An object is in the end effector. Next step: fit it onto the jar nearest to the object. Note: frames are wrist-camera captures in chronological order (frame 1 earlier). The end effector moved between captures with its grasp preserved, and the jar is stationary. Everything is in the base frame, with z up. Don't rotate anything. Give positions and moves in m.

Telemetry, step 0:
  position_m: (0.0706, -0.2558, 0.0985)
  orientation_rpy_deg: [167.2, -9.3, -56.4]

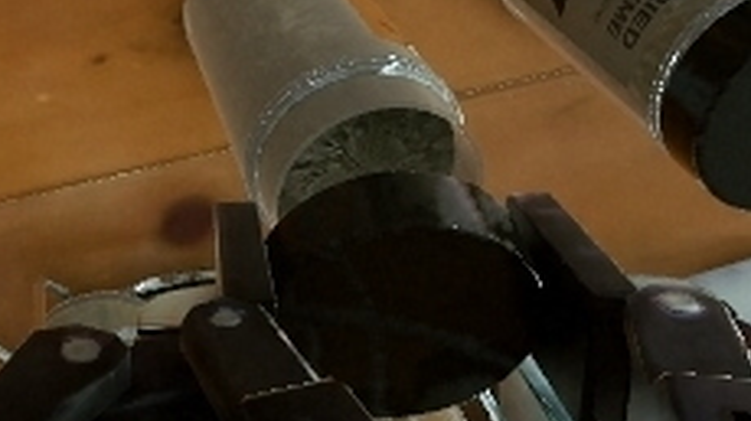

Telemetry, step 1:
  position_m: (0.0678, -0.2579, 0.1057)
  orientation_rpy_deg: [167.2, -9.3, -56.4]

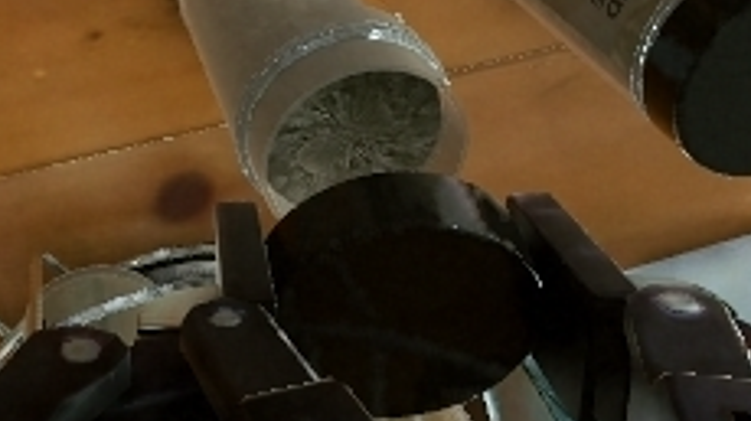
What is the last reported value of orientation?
[167.2, -9.3, -56.4]
